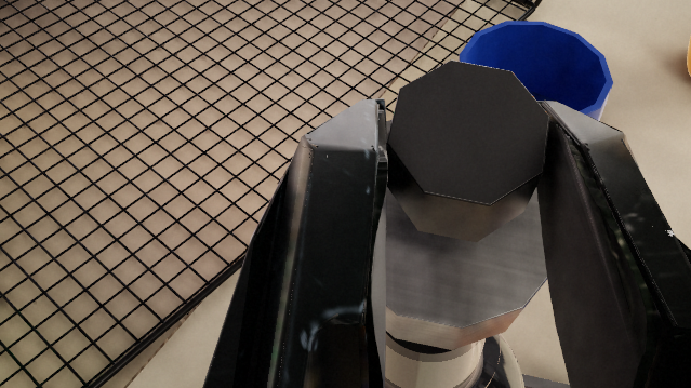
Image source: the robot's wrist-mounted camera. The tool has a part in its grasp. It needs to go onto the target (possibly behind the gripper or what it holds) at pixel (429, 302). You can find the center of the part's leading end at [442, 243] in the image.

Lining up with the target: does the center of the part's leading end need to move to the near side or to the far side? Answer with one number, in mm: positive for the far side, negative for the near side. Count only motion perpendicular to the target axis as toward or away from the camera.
-5
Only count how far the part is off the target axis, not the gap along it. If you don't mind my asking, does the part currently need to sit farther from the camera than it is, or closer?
closer
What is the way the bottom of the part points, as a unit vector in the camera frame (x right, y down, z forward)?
[-0.04, 0.43, 0.90]
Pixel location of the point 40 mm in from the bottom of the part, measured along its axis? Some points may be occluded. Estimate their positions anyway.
[464, 149]
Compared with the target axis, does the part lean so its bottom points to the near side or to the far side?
far side
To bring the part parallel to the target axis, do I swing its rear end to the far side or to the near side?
far side
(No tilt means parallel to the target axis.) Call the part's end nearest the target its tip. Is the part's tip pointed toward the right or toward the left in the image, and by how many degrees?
Toward the left, 2°
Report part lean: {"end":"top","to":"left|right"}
{"end":"top","to":"right"}
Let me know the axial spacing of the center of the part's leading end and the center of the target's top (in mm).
13 mm
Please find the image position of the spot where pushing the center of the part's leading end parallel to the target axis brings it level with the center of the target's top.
[437, 279]
